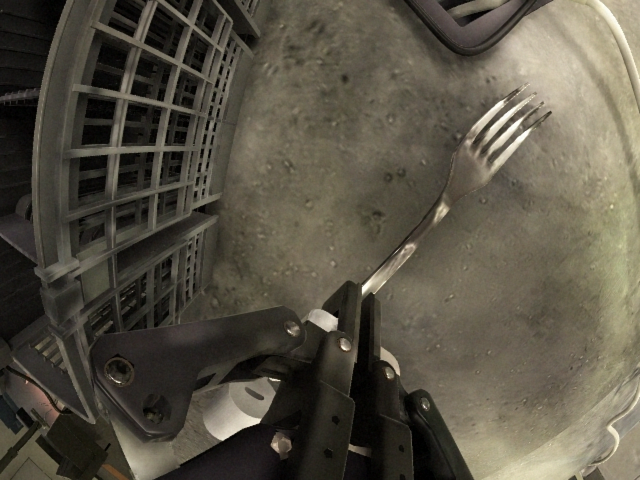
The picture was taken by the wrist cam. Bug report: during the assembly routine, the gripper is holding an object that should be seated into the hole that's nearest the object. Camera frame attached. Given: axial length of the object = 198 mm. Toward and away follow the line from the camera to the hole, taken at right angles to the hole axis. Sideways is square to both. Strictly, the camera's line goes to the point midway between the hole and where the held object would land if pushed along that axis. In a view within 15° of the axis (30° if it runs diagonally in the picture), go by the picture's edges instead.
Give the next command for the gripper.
Move the object 4 mm towards the camera. Then push it straight in.
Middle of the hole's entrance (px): [254, 394]
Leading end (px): [271, 378]
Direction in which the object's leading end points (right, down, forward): [-0.62, 0.74, 0.28]
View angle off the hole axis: 42°
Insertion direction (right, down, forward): [-0.60, 0.75, 0.27]
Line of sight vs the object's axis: 46°
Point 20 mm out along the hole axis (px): [270, 379]
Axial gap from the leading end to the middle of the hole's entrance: 17 mm
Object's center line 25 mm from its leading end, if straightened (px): [294, 356]
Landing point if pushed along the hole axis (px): [257, 391]
